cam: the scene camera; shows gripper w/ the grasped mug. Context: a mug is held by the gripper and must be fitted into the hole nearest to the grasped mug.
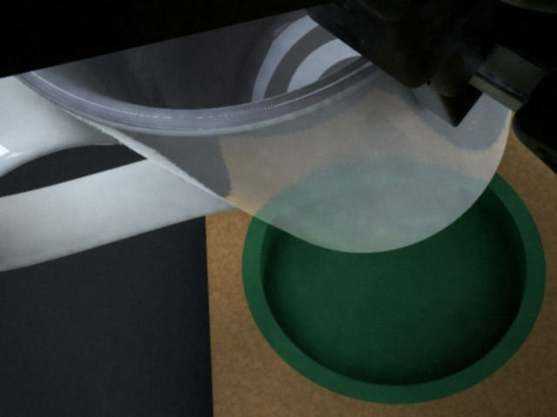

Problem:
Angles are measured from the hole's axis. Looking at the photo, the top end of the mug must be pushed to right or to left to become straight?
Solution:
right

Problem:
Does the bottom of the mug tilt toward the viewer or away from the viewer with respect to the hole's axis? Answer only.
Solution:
away

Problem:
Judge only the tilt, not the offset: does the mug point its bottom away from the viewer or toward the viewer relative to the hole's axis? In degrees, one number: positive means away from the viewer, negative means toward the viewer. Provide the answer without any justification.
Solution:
17

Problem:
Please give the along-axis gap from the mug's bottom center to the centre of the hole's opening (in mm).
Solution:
44.5

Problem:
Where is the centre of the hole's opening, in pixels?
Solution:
(392, 260)

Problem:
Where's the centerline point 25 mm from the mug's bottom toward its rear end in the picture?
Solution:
(348, 82)

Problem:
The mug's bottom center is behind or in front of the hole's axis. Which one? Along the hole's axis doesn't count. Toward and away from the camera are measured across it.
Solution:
behind

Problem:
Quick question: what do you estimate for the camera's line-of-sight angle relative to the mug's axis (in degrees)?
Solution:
20

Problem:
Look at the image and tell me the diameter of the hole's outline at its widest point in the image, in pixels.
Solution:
266

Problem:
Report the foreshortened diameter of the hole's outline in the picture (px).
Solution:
234

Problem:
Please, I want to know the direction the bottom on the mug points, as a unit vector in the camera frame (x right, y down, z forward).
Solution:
[0.24, 0.22, 0.95]

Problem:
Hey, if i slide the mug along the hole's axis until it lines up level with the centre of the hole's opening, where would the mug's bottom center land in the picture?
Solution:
(365, 206)

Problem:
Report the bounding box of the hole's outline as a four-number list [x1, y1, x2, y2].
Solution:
[260, 150, 526, 385]

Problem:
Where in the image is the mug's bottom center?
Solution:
(366, 115)

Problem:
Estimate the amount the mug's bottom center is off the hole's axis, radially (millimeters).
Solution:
18.5

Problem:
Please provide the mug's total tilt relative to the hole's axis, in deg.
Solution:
19
